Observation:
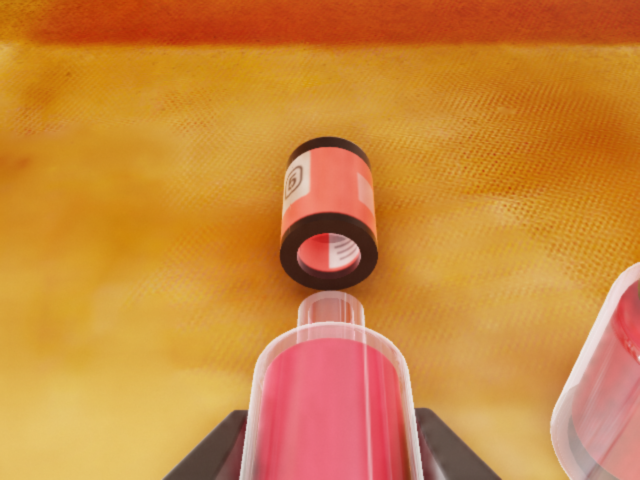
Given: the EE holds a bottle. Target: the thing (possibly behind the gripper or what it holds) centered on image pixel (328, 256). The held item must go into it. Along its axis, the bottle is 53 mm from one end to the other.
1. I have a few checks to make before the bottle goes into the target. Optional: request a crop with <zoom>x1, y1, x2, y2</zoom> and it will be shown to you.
<zoom>110, 140, 450, 480</zoom>
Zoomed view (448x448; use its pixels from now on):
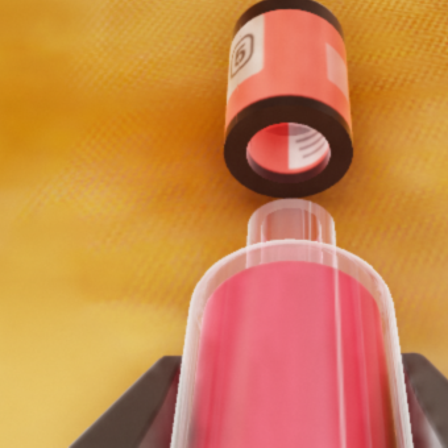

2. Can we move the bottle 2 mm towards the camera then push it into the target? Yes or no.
No. That move goes the wrong way. Shift the bottle 2 mm away from the camera. Then push it straight in.

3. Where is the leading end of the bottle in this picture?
(291, 228)

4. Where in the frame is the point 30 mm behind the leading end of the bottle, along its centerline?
(291, 410)

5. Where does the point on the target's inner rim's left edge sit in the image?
(246, 154)

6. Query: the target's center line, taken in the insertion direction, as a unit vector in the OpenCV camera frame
[0.01, -0.67, 0.74]

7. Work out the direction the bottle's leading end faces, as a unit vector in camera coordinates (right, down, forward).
[0.01, -0.67, 0.74]

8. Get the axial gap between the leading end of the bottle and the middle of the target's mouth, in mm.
18 mm

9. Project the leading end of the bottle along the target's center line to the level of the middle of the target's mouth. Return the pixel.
(290, 147)

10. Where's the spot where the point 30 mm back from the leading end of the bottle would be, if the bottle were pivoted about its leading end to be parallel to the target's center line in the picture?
(292, 411)
